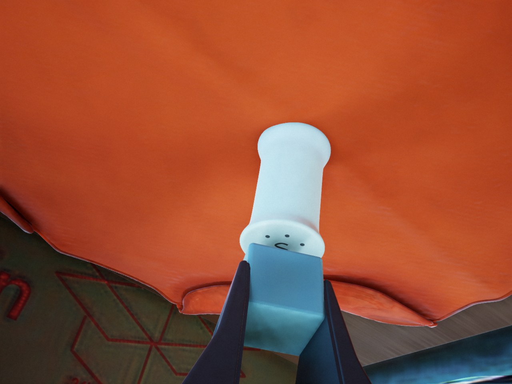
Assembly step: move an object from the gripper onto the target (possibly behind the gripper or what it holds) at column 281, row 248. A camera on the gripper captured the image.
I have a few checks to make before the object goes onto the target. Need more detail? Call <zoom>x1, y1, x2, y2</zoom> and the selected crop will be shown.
<zoom>160, 154, 390, 384</zoom>
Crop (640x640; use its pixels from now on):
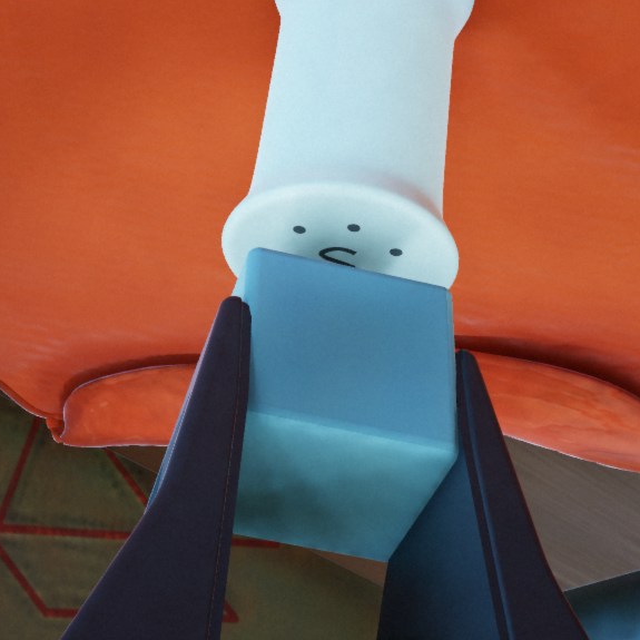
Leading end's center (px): [324, 324]
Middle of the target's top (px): [338, 262]
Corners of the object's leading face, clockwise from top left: [250, 239], [455, 284], [391, 399], [203, 361]
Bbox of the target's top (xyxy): [222, 189, 458, 326]
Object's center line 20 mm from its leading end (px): [320, 471]
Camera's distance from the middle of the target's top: 17.9 cm
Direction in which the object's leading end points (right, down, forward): [0.05, -0.68, 0.73]
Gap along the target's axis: 10 mm
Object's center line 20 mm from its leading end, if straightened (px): [303, 481]
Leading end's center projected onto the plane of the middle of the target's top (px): [334, 252]

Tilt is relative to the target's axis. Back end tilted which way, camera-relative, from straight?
Toward the camera.

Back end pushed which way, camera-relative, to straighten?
Away from the camera.

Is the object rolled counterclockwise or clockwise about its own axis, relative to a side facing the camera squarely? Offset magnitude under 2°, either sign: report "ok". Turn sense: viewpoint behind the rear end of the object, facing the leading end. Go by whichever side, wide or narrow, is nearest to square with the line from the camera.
Clockwise

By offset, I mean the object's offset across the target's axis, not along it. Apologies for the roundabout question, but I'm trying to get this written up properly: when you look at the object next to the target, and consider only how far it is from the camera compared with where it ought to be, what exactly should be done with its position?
Move it farther from the camera

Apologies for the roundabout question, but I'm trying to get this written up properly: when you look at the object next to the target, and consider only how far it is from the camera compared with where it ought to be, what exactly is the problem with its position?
It's too close to the camera

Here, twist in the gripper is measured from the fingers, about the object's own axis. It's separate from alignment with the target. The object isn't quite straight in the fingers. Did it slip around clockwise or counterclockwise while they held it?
It slipped around counterclockwise, 2 degrees.

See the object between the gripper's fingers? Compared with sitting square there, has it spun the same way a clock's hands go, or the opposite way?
It has spun the opposite way to a clock's hands, by 2°.

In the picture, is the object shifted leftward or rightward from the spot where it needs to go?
It's shifted leftward.

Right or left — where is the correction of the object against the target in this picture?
Right

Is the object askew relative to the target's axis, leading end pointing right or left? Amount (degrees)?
Left, 5°

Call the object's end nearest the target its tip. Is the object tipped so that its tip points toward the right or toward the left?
Its tip points toward the left.
